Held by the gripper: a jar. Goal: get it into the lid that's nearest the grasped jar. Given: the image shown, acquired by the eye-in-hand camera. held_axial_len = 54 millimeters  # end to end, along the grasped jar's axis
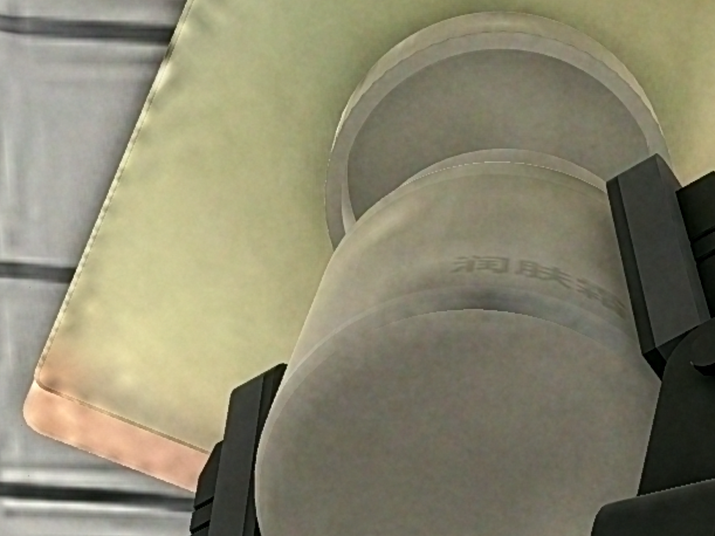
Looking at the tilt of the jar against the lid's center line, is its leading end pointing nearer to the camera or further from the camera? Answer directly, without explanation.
nearer
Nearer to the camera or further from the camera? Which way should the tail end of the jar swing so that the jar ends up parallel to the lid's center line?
nearer
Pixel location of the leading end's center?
[507, 296]
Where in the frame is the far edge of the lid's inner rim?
[508, 349]
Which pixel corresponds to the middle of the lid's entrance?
[500, 203]
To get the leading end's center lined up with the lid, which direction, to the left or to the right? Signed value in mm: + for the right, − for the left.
0
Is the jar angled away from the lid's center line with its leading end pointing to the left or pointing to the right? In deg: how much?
4.4° right
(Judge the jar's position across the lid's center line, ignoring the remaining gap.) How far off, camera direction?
12 mm too far from the camera.
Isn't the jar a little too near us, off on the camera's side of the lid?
No
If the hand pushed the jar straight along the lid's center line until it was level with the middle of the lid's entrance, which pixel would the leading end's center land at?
[506, 283]
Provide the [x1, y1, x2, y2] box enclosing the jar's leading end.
[352, 149, 663, 432]
